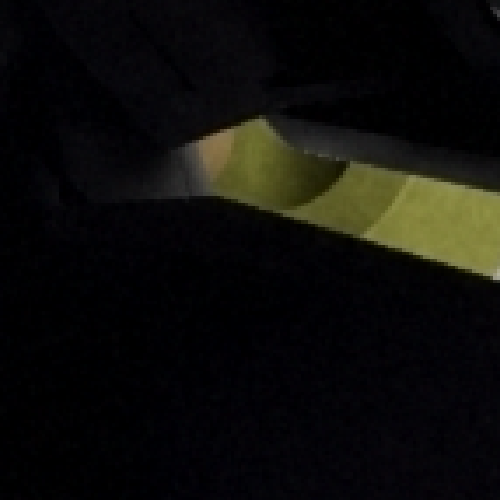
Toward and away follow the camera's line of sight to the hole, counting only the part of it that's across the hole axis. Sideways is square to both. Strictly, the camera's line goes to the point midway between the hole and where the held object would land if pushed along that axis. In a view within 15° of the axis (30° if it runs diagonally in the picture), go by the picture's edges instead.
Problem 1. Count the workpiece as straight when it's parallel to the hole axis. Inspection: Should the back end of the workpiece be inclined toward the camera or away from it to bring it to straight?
The back end should be inclined 11.4° away from the camera.
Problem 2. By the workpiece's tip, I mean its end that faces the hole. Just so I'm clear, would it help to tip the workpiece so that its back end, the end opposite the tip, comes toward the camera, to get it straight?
No
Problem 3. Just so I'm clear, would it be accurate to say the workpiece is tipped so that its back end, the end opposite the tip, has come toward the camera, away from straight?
Yes
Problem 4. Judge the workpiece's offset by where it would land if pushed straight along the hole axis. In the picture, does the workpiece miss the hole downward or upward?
It misses downward in the picture.
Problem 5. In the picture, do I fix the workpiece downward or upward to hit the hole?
Fix it upward in the picture.
